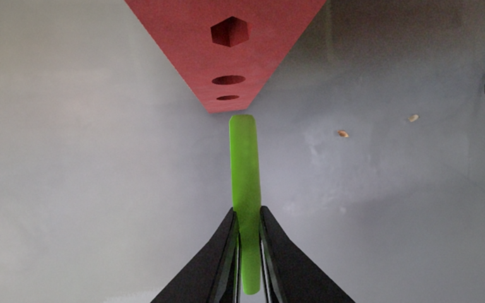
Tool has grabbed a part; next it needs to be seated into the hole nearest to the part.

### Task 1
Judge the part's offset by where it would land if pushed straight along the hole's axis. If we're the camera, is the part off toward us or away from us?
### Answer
toward us

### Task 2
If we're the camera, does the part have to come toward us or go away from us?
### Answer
away from us

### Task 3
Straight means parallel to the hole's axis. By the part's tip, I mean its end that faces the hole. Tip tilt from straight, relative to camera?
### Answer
3° away from the camera.

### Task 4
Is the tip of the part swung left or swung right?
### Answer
It's swung right.

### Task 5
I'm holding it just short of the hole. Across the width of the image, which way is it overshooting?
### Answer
To the right.

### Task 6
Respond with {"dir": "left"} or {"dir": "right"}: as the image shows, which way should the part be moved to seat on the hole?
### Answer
{"dir": "left"}

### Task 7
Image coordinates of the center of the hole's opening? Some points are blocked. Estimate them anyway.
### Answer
(228, 80)

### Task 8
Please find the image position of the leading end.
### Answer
(242, 115)

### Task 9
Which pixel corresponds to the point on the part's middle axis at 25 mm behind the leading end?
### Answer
(244, 158)

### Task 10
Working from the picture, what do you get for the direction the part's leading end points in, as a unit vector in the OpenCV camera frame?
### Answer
[-0.06, -1.00, -0.06]

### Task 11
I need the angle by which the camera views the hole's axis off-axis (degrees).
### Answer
71

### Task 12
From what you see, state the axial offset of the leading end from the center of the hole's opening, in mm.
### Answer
22.2

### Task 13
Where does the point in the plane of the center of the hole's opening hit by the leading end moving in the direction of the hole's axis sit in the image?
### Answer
(236, 75)
